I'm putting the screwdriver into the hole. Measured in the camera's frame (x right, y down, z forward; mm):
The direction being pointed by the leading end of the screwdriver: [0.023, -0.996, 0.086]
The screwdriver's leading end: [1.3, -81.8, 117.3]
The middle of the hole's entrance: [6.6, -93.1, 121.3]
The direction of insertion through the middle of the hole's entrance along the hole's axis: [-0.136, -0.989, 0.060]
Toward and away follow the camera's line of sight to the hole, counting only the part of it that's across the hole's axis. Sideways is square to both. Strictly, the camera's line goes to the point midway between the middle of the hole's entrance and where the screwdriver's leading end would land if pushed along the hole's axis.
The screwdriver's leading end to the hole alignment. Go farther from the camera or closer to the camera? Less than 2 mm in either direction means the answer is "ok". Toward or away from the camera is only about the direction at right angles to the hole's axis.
farther
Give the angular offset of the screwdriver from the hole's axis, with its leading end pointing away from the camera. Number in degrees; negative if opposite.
+2.8
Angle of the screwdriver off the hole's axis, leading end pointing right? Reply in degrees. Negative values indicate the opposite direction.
+8.8
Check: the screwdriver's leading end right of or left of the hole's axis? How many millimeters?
left, 6.2 mm
